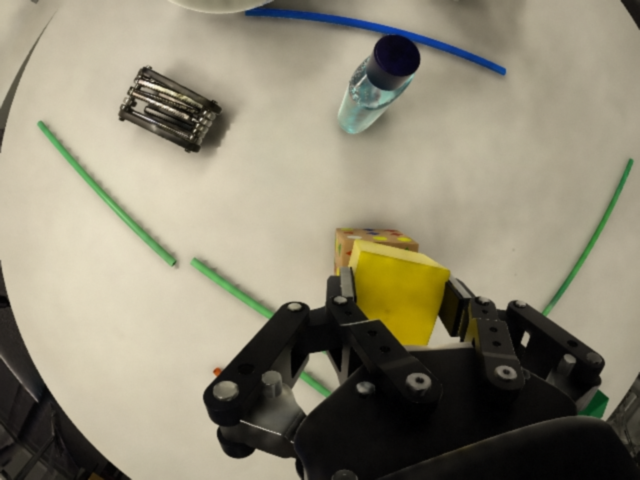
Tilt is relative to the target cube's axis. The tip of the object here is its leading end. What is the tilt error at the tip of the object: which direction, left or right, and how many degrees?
Right, 4°
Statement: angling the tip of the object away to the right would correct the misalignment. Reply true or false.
false
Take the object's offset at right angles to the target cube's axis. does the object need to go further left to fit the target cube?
yes
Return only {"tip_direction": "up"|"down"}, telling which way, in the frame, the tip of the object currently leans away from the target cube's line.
{"tip_direction": "down"}
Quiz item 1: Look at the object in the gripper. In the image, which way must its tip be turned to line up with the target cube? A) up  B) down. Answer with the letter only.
A
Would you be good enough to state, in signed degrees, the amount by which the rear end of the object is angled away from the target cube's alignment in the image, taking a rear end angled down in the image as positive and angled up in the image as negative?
-3°
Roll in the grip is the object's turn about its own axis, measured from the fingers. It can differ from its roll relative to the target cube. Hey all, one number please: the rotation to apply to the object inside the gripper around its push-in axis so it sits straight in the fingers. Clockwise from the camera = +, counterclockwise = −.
-11°
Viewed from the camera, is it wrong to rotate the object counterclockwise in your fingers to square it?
No
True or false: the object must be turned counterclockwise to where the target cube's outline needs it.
True
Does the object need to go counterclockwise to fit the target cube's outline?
Yes
